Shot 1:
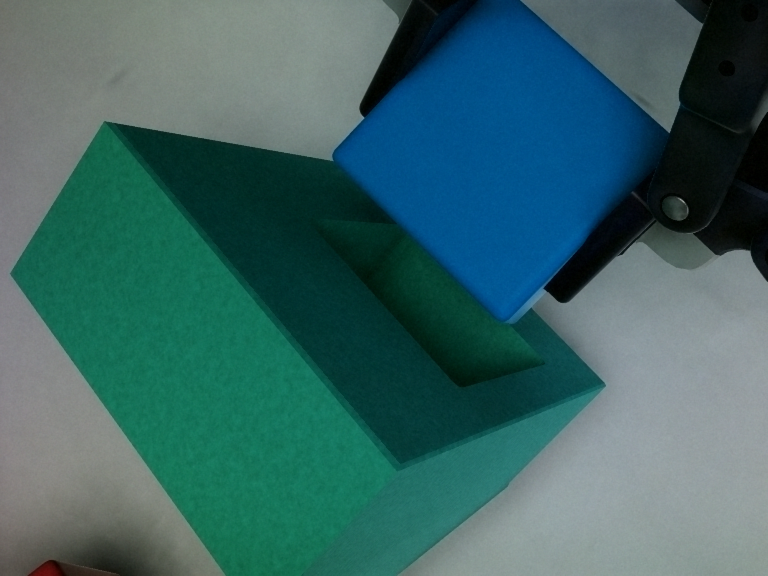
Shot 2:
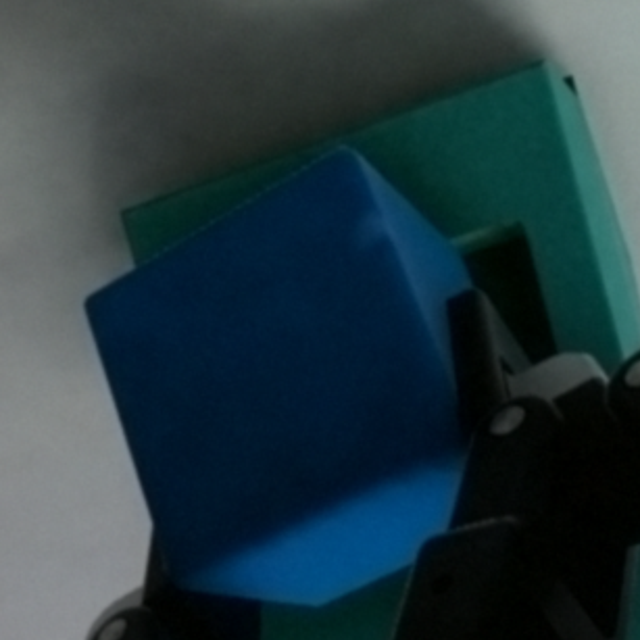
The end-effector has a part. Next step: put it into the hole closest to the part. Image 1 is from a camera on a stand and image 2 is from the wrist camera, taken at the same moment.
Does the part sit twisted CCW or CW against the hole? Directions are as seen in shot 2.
It sits twisted 11.4° CCW.
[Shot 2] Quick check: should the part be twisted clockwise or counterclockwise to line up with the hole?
clockwise
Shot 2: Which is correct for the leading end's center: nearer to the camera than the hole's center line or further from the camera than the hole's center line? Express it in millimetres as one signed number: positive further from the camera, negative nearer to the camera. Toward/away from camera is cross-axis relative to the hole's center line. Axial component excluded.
7
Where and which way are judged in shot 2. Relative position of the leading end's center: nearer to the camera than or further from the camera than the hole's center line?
further
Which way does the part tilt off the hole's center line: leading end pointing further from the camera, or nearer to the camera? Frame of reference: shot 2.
nearer
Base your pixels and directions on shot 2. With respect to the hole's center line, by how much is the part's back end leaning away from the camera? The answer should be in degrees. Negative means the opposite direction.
2.1
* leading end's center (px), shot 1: (428, 249)
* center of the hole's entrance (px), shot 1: (433, 295)
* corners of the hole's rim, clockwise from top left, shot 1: (304, 217), (414, 225), (547, 363), (458, 388)
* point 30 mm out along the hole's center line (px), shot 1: (517, 197)
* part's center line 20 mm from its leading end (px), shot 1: (489, 185)
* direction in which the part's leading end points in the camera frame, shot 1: [-0.69, 0.72, 0.09]
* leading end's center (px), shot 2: (387, 427)
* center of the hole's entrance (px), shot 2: (426, 391)
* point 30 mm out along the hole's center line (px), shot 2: (378, 402)
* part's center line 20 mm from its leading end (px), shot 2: (341, 405)
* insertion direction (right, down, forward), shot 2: [0.29, -0.12, 0.95]
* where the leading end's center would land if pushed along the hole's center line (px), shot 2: (400, 424)
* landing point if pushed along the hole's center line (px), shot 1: (406, 276)
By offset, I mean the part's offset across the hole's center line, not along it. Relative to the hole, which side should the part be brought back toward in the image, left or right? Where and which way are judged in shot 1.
Right
